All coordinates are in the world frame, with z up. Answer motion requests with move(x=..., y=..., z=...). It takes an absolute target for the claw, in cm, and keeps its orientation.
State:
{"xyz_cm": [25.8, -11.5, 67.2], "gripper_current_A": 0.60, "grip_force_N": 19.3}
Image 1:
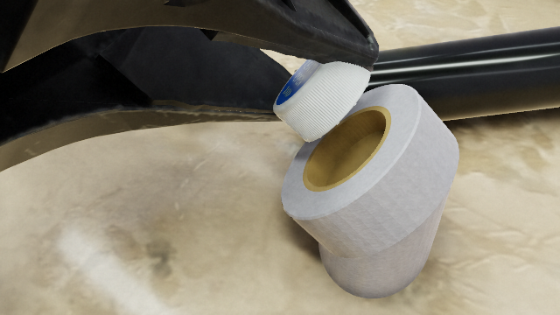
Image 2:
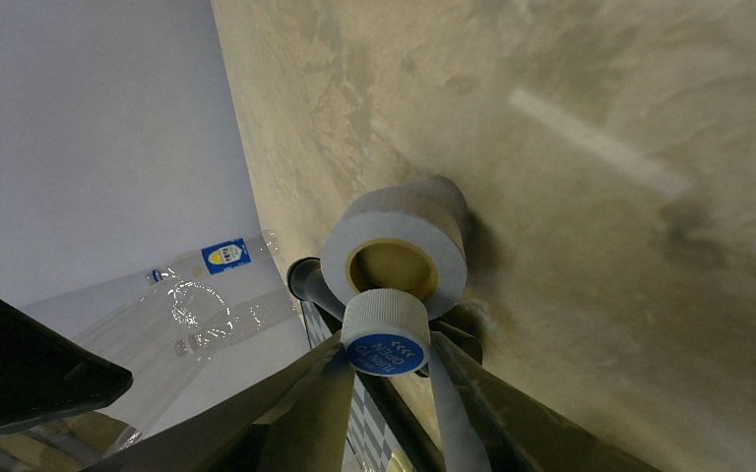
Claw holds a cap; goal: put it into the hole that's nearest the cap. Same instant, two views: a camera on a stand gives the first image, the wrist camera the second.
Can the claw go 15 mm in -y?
move(x=25.8, y=-13.0, z=67.2)
